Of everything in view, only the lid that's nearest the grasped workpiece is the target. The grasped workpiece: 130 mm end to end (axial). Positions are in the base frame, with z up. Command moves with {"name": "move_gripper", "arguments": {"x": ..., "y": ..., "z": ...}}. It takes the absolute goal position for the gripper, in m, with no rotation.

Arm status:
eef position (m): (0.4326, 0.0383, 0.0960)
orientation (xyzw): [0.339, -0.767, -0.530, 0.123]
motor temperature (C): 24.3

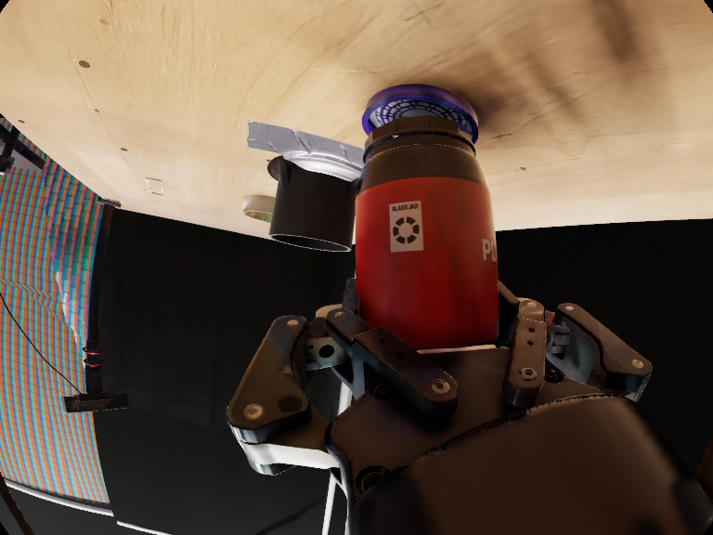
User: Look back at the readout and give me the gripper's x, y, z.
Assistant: (0.4326, 0.0383, 0.0960)
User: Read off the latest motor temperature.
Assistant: 24.3 C
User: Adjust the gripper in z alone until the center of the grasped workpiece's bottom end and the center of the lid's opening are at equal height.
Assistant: {"name": "move_gripper", "arguments": {"x": 0.4326, "y": 0.0383, "z": 0.0885}}
